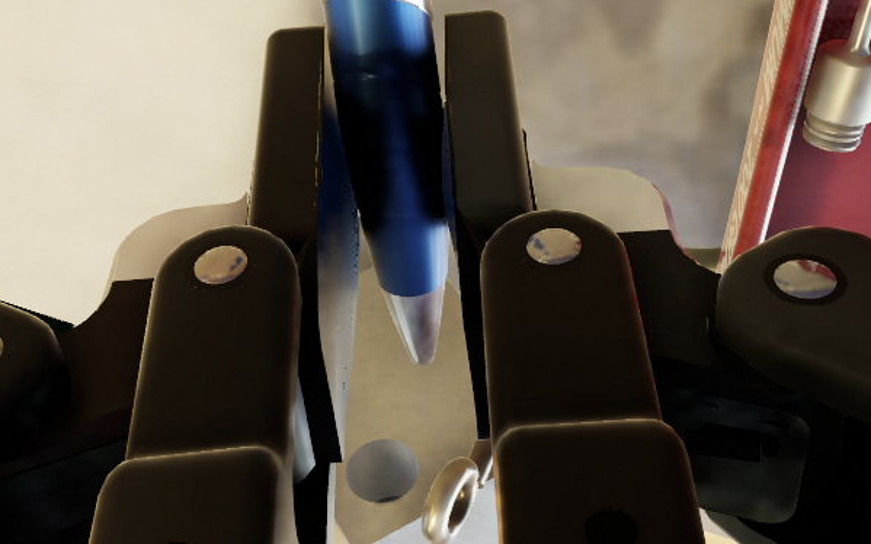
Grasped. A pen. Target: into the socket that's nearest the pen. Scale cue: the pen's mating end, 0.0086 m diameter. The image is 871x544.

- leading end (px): (422, 358)
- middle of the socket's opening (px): (382, 470)
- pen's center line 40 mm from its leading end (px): (388, 98)
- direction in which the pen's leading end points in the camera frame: [0.09, 0.72, 0.69]
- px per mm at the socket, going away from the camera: 6.1
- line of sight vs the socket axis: 33°
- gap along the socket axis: 20.1 mm
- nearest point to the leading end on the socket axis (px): (364, 384)
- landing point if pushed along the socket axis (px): (435, 445)
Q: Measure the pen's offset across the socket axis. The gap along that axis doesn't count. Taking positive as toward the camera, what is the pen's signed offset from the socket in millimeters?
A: -2.4 mm
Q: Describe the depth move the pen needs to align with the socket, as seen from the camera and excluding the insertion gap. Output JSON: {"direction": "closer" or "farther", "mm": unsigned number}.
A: {"direction": "closer", "mm": 2.4}
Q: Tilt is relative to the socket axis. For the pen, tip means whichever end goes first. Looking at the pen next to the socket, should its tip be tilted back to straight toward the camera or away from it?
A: Its tip should be tilted back away from the camera.
